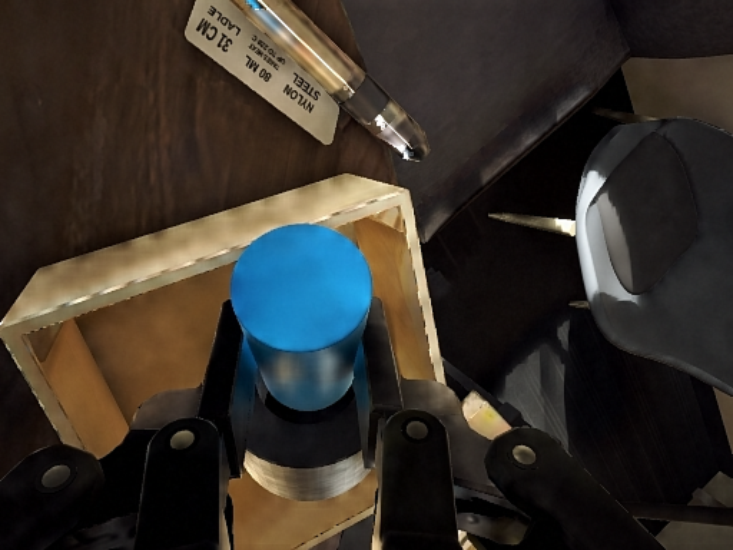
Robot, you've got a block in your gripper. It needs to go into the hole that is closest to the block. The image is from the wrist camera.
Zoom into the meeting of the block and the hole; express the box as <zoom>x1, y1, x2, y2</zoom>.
<zoom>100, 150, 500, 550</zoom>
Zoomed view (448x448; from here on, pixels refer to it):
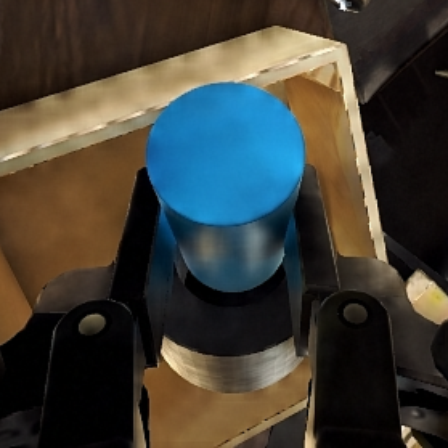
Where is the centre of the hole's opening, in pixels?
[233, 250]
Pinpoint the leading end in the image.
[234, 239]
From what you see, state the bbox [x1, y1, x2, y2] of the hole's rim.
[174, 199, 291, 307]
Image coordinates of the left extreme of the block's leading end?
[181, 244]
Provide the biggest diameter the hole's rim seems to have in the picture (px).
117
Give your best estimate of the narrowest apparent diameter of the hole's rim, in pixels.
106
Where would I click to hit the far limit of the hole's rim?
[230, 200]
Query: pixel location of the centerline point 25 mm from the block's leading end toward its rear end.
[231, 210]
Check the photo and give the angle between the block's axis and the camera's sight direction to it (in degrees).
16
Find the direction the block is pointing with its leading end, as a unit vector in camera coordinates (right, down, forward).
[-0.08, 0.44, 0.89]
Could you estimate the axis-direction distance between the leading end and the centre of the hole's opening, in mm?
6
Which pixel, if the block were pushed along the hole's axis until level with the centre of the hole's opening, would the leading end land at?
[235, 249]
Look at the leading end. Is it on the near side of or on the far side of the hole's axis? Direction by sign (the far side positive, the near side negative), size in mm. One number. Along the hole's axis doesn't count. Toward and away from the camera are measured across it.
0
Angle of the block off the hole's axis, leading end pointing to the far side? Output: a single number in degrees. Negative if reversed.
10
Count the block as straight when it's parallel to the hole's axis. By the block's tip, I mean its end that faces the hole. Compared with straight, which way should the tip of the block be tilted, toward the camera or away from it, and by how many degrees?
Toward the camera, 10°
